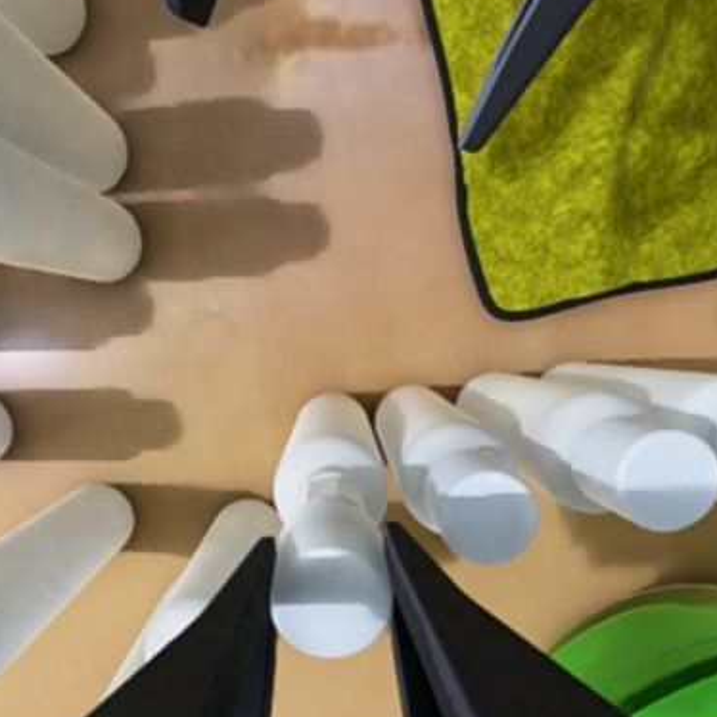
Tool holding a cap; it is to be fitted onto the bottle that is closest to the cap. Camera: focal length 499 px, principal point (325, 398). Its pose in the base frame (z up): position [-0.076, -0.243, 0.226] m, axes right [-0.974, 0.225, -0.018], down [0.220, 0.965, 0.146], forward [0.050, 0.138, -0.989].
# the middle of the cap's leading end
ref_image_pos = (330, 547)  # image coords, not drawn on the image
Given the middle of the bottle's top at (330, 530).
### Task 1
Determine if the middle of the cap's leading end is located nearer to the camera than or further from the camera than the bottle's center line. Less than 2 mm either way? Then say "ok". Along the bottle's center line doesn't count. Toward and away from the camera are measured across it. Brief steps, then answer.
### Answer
Leading end at (330, 547), bottle at (330, 530)
Gap along the axis ≈ 6.6 mm
Pushed straight on, it lands at (330, 536)
Its miss has a component of 5.7 px further from the camera
Scale that way ≈ 3.73 px/mm
Offset = 5.7 / 3.73 = 1.5 mm
Answer: ok
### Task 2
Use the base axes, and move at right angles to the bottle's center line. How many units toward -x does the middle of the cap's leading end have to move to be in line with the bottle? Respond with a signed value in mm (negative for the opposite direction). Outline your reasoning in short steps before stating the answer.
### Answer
Move to the right ≈ 0.0 mm, along [-0.97, 0.24, 0.00]
Move further from the camera ≈ -1.5 mm, along [0.24, 0.97, 0.00]
x: 0.0 × -0.97 + -1.5 × 0.24 = -0.4 mm
Answer: 0.4
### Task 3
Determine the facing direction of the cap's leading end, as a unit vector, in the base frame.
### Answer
[0.00, -0.08, -1.00]
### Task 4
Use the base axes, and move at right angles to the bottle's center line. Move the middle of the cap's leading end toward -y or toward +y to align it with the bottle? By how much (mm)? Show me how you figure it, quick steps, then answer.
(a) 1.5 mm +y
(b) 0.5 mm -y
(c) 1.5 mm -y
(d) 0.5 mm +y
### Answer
Move to the right ≈ 0.0 mm, along [-0.97, 0.24, 0.00]
Move further from the camera ≈ -1.5 mm, along [0.24, 0.97, 0.00]
y: 0.0 × 0.24 + -1.5 × 0.97 = -1.5 mm
Answer: c
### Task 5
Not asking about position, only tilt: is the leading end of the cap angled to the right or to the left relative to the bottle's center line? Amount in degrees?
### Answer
1 degree left
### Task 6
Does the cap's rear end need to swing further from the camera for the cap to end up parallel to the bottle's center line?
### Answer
no
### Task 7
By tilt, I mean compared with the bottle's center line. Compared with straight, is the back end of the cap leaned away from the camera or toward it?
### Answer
Away from the camera
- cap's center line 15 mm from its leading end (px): (331, 583)
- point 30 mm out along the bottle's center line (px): (329, 593)
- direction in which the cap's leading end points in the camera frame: [0.00, -0.23, 0.97]
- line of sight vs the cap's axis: 30 degrees
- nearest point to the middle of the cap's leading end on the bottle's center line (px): (330, 541)
